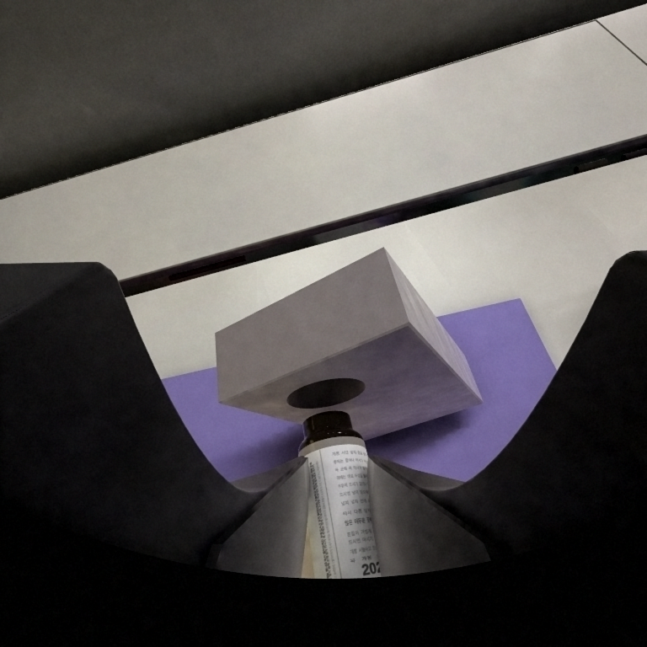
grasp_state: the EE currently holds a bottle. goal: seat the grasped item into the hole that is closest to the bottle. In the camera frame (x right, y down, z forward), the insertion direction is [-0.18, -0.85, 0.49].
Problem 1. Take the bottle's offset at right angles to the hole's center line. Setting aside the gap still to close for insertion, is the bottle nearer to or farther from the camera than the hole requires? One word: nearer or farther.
farther

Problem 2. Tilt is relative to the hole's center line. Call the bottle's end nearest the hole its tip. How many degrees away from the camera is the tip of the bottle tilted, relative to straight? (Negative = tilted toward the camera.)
7°

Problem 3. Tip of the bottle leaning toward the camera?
No

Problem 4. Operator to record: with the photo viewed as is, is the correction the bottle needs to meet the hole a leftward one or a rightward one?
Rightward

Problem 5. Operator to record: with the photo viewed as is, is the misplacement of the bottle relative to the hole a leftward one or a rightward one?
Leftward
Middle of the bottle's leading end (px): (326, 421)
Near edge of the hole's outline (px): (323, 380)
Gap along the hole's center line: 6.5 mm
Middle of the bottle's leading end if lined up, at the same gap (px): (329, 411)
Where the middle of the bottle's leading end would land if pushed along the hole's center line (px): (323, 405)
